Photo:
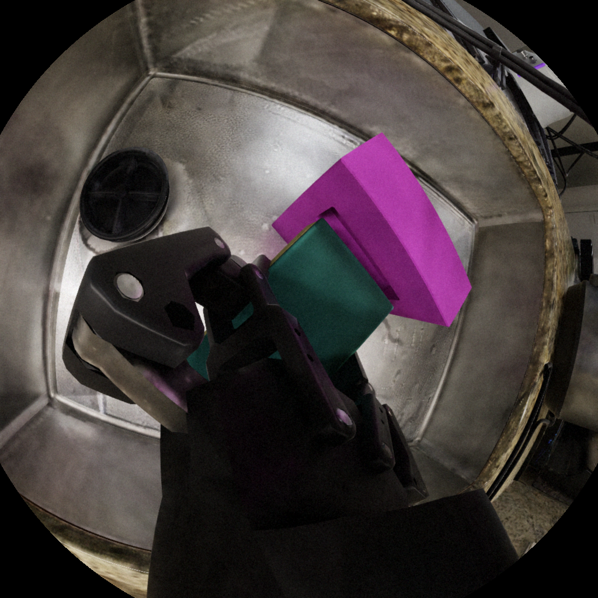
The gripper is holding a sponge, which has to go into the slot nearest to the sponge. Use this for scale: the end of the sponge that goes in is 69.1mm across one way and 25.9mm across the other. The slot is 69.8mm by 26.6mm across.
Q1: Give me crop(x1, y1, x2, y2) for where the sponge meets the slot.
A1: crop(280, 200, 460, 380)
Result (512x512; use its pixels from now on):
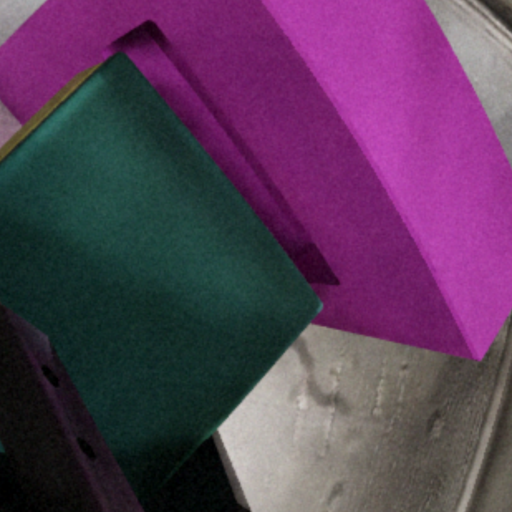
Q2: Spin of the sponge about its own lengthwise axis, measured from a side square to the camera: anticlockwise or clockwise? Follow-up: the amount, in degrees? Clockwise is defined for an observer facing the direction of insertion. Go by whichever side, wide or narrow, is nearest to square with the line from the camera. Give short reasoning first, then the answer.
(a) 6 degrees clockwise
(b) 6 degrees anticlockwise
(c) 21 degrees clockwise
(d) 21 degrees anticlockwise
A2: Across its leading end, its midline runs from [99, 58] to [295, 293]
Square to the camera, that would run from [87, 75] to [323, 296]
So it's rolled about 21° clockwise
Answer: c
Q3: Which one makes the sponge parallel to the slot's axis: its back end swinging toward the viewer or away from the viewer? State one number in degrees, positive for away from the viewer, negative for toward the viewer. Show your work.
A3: If it were straight, the sponge would be seen about 65° from end-on
It's seen about 71° from end-on
Its back end leans 71 - 65 = 6° away from the viewer, so its leading end points toward the viewer
Answer: -6
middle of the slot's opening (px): [223, 165]
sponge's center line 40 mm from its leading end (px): [75, 324]
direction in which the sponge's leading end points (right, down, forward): [0.69, -0.72, 0.07]
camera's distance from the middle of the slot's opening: 14.4 cm
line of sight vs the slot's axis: 63 degrees
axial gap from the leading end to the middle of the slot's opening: 6.3 mm
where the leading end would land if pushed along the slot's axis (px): [226, 164]
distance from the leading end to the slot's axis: 1.5 mm
